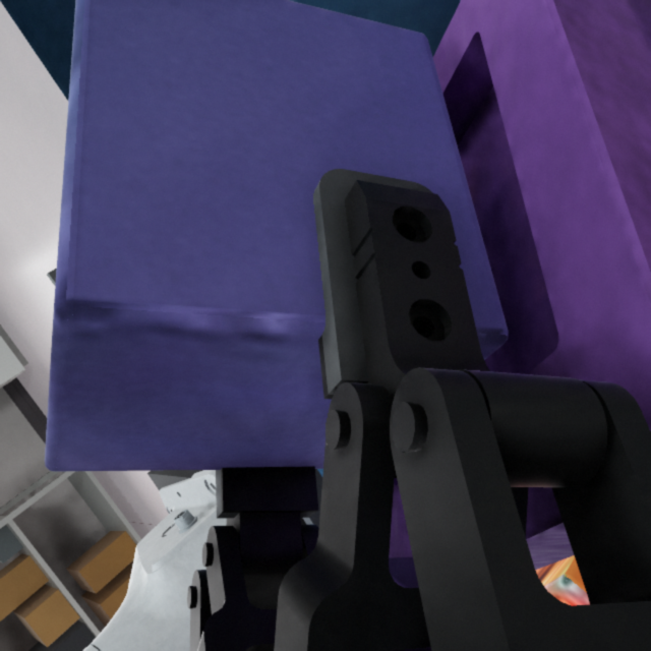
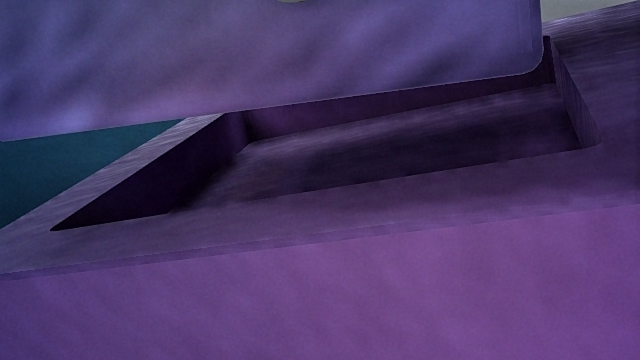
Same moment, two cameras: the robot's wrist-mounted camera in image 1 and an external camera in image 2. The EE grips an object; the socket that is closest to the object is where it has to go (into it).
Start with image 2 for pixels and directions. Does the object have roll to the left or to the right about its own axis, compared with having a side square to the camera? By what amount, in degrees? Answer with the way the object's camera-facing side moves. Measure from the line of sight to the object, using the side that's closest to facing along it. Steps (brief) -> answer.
Across its leading end, its midline runs from (135, 101) to (534, 42)
Square to the camera, that would run from (102, 112) to (518, 38)
So it's rolled about 20° to the left
=> Left, 20°

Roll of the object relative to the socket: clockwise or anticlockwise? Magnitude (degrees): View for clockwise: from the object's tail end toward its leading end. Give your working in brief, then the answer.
Across its leading end, its midline runs from (135, 101) to (534, 42)
Matched to the socket, that would run from (133, 102) to (534, 42)
So it's rolled about 1° clockwise
=> Clockwise, 1°

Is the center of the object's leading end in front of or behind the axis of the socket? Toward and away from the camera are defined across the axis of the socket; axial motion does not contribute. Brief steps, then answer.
Image 2: leading end at (309, 75), socket at (342, 115)
Image 1: leading end at (389, 268), socket at (432, 274)
Let g be the gap along the axis, d the offset away from image 2's camera, and s the offset to the right in image 2
s ≈ -3.8 mm
In image 2 it looks 8.0 mm out along the axis: 0.98 g + 0.22 d = 8.0
In image 1 it looks -0.2 mm across the axis (down is positive): -0.82 d + 0.57 s = -0.2
Solving: g = 8.7 mm, d = -2.4 mm
=> In front

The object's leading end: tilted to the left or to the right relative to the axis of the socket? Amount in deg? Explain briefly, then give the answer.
Leading end at (309, 75)
10 mm back along its center line: (299, 16)
If it were straight, that would be at (293, 17)
The difference has a component of 5.8 px to the right
At about 6.0 px/mm, that's 5.8 / 6.0 = 1.0 mm
Its tail end leans asin(1.0 / 10) = 6° that way, so its leading end points to the left
=> Left, 6°

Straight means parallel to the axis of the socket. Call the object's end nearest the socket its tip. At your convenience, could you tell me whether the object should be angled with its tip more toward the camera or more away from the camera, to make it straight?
Away

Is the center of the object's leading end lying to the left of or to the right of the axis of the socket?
Left

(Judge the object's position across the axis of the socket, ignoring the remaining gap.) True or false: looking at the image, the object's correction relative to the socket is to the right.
True
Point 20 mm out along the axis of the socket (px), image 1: (347, 264)
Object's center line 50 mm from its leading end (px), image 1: (166, 244)
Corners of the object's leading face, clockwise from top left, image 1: (432, 34), (518, 341), (353, 469), (318, 228)
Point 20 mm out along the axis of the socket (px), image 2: (312, 3)
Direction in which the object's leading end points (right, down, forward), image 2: [0.17, 0.95, 0.26]
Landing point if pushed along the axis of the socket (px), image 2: (323, 123)
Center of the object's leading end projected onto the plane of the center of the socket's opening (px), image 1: (425, 272)

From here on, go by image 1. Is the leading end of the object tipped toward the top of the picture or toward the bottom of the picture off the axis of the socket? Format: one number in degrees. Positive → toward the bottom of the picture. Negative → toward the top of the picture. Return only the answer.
-1

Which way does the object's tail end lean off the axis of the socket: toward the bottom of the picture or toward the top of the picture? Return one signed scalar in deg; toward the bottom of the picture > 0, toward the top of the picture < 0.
1
